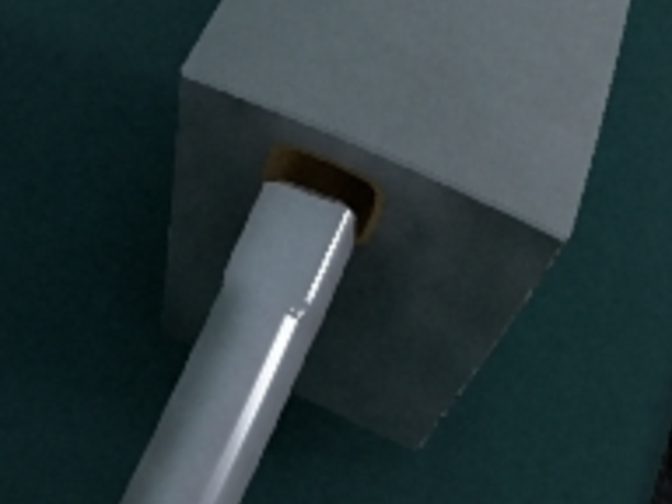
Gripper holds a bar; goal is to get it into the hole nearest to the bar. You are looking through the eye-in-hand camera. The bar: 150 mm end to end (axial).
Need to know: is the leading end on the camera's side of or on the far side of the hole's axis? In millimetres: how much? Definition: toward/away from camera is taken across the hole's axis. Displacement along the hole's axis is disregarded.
0 mm
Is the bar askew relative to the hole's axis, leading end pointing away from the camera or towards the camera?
towards
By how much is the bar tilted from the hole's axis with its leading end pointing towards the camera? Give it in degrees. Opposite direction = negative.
11
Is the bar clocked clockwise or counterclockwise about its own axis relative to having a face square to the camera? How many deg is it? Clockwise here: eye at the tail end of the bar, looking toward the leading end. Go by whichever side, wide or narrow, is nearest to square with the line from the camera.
11° counterclockwise
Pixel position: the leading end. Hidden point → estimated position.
(313,206)
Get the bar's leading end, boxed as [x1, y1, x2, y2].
[267, 169, 358, 242]
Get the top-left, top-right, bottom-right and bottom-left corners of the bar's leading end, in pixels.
(267,169), (358,202), (356,242), (272,211)
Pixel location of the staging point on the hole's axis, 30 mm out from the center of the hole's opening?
(197,449)
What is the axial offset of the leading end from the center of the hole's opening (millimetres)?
1
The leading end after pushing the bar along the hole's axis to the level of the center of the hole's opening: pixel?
(318,196)
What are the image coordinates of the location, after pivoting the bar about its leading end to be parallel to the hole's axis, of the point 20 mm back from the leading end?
(234,370)
